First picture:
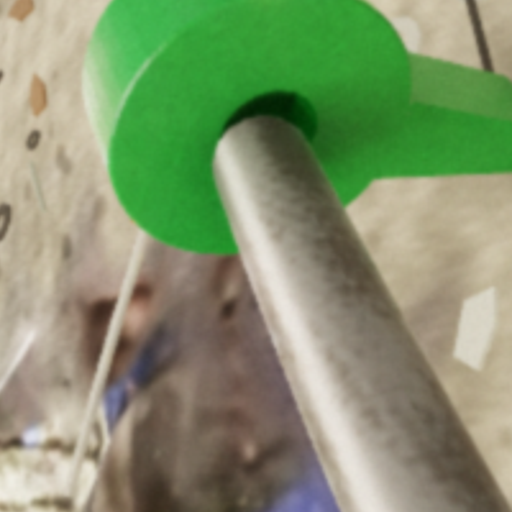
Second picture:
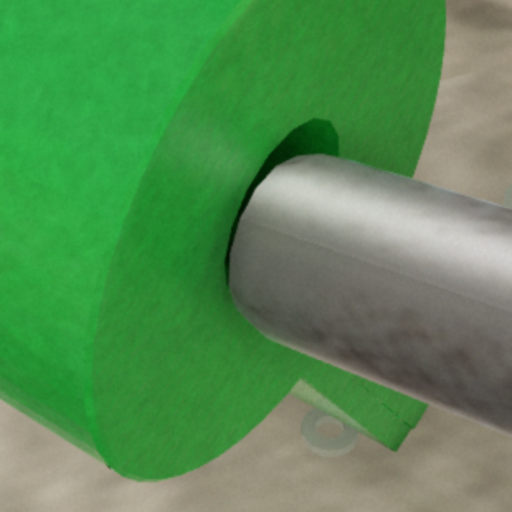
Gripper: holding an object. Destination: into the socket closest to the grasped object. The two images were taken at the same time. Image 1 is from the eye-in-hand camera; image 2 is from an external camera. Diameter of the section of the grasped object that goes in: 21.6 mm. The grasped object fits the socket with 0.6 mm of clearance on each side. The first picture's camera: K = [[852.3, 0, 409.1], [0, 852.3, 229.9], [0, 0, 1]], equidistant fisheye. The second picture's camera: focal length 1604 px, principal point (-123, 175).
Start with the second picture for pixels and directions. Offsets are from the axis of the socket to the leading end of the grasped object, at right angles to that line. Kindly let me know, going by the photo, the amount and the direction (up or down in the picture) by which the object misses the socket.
Down, 3.1 mm
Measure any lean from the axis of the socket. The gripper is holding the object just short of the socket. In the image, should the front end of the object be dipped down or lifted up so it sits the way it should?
up
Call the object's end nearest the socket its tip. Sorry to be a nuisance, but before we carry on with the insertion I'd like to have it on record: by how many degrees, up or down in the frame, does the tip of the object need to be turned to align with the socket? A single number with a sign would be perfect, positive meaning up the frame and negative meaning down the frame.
+5.9°
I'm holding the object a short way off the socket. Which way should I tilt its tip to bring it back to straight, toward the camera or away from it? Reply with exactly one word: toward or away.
toward
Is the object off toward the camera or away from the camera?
toward the camera
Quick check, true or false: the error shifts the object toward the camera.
True
